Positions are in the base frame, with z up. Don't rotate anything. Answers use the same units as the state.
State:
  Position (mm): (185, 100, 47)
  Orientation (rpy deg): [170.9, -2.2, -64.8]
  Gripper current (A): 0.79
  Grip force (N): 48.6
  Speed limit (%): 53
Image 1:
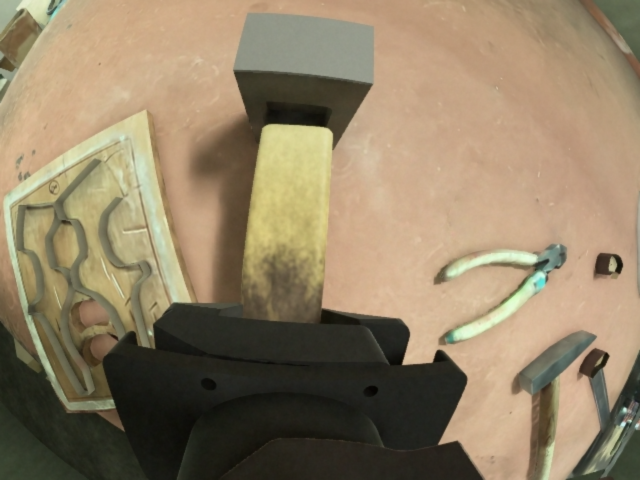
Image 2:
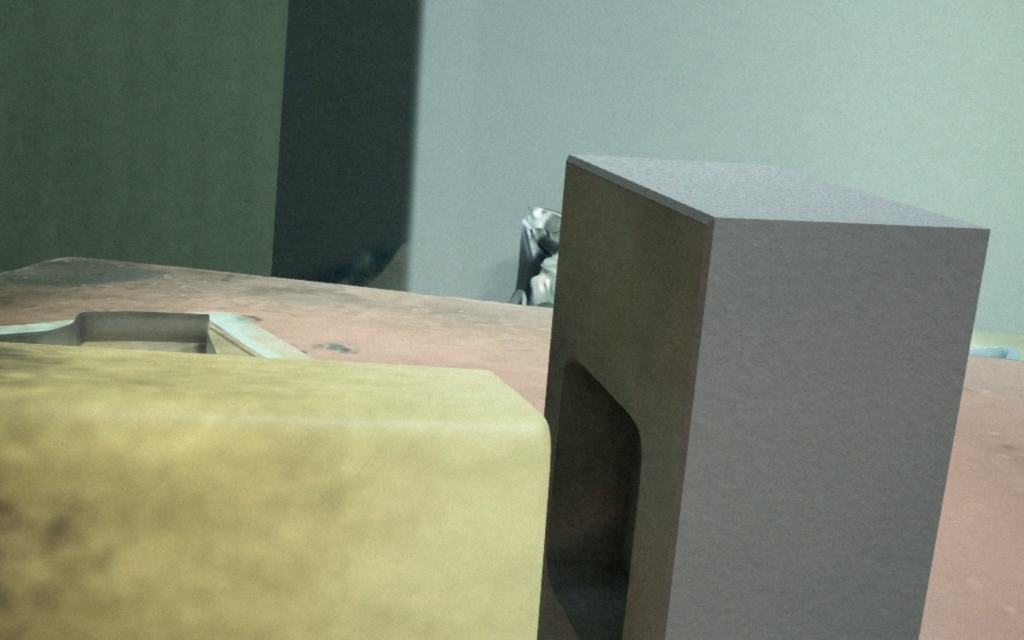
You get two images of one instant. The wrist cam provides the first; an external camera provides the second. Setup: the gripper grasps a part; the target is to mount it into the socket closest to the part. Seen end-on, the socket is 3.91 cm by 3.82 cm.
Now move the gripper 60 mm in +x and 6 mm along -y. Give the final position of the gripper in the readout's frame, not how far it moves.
(245, 94, 47)
